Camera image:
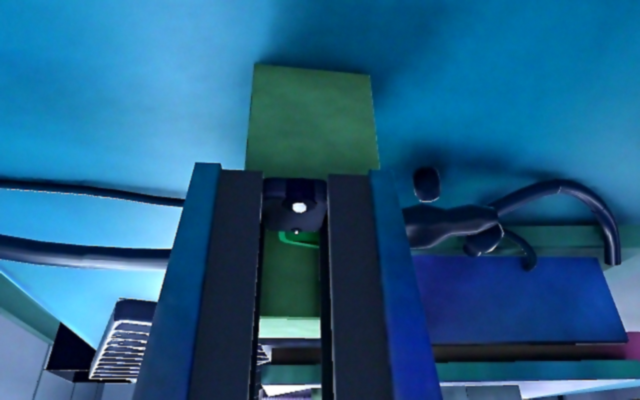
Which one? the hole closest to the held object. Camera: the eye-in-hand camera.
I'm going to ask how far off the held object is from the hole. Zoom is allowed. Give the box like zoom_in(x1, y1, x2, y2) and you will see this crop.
zoom_in(200, 80, 430, 310)
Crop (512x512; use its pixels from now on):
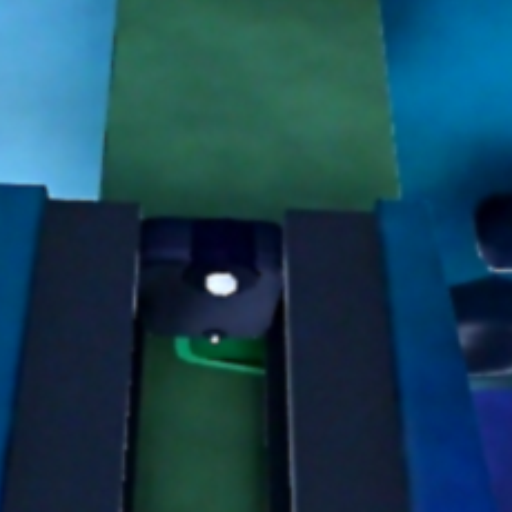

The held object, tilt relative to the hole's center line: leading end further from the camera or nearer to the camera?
further

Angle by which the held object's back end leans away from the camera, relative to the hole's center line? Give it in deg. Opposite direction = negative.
-5

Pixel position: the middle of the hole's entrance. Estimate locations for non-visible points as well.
(260, 341)

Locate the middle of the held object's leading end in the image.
(204, 323)

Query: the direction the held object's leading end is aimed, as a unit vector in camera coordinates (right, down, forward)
[-0.10, 0.42, 0.90]

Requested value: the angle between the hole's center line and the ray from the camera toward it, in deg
26 degrees

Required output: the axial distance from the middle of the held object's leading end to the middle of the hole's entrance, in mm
2.6 mm

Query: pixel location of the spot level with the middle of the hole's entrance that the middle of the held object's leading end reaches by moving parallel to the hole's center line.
(202, 334)

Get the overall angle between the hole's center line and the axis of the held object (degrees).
5 degrees
